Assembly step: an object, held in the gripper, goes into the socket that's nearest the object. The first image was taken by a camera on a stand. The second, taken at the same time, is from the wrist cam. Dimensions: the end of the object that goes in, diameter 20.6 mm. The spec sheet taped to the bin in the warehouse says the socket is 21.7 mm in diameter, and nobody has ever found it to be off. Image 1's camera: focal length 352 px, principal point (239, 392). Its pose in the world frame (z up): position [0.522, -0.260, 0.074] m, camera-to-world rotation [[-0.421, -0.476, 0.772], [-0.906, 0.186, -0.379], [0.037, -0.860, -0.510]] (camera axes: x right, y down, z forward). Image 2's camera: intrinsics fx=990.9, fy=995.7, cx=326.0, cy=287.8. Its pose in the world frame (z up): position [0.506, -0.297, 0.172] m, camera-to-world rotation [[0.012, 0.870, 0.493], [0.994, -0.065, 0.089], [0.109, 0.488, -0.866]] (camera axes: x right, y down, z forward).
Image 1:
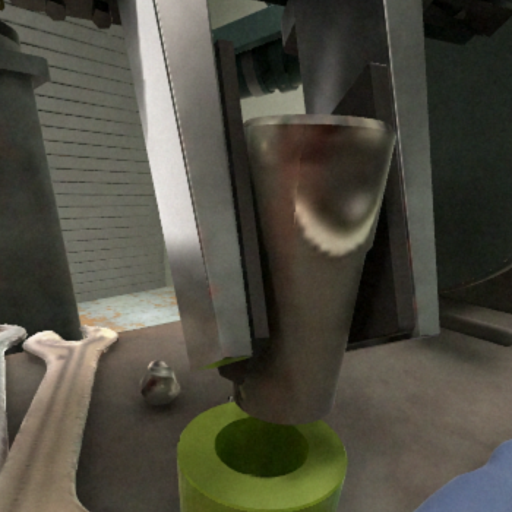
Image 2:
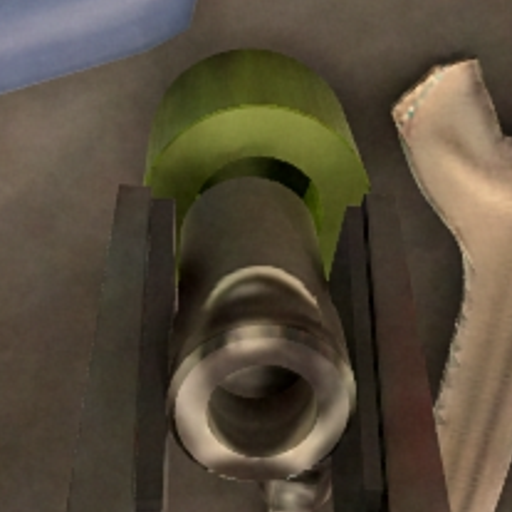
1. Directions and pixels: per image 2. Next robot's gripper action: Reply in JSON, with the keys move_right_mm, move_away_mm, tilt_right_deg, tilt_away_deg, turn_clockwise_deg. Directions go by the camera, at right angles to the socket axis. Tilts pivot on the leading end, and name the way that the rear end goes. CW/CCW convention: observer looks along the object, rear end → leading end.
{"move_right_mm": 1.9, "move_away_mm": 3.3, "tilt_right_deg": 0, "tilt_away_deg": 1, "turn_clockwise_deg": 0}
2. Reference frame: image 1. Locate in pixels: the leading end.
(282, 394)
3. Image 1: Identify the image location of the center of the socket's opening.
(261, 443)
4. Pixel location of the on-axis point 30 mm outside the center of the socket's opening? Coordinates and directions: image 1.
(272, 317)
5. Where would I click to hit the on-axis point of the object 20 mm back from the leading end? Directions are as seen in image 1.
(294, 297)
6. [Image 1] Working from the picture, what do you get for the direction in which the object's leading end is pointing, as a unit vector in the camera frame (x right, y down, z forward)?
[-0.04, 0.85, 0.52]
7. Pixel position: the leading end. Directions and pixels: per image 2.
(248, 239)
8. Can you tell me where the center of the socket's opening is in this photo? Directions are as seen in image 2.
(258, 217)
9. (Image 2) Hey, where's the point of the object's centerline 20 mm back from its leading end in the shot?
(255, 304)
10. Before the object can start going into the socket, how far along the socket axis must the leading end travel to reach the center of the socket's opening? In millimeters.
14.5 mm
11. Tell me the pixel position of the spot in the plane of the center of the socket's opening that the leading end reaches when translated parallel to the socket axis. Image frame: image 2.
(245, 200)
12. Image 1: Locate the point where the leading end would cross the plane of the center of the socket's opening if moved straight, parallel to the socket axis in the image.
(276, 450)
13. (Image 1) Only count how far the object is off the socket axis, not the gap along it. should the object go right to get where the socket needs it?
no
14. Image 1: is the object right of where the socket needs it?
yes
